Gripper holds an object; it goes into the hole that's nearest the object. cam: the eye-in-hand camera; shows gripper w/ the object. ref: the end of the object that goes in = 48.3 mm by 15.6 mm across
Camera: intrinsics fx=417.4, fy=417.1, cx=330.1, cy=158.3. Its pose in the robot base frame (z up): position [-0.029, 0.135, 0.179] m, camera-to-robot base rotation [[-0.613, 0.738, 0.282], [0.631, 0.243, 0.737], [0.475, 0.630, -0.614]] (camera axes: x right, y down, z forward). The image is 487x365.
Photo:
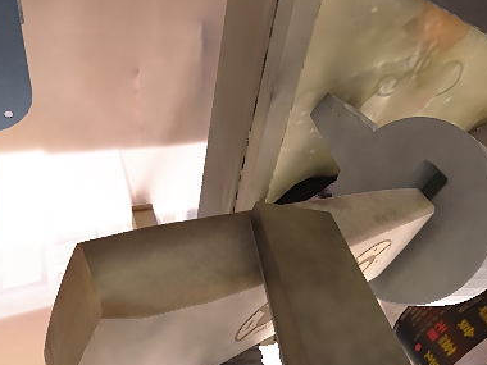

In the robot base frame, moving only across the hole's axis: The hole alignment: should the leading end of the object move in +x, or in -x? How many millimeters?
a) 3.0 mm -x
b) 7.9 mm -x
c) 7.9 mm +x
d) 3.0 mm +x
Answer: b
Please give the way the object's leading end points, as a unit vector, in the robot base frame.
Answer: [-0.23, 0.96, -0.18]
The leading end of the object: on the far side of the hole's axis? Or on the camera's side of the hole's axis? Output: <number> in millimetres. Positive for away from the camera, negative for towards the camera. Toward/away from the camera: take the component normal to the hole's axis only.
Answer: -5.0
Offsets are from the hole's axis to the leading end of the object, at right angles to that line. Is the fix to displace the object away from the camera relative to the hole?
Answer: Yes
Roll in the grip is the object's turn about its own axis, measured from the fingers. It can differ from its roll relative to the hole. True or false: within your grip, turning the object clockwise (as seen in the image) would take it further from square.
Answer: True
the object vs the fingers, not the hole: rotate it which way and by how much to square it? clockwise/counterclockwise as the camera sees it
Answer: counterclockwise, 2°
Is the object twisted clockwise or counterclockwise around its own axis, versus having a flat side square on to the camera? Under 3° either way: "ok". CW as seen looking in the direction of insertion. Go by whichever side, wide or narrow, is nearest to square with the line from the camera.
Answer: counterclockwise
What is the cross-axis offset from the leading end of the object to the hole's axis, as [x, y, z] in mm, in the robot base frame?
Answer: [-7.9, 0.0, -11.0]
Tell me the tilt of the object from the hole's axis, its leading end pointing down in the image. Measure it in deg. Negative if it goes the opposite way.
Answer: -17
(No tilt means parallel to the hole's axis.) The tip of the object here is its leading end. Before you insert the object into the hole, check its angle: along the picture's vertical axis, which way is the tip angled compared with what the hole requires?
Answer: Up
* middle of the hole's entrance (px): (402, 206)
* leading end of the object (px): (397, 233)
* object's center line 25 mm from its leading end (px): (364, 244)
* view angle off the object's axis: 34°
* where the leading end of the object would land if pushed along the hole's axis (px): (404, 234)
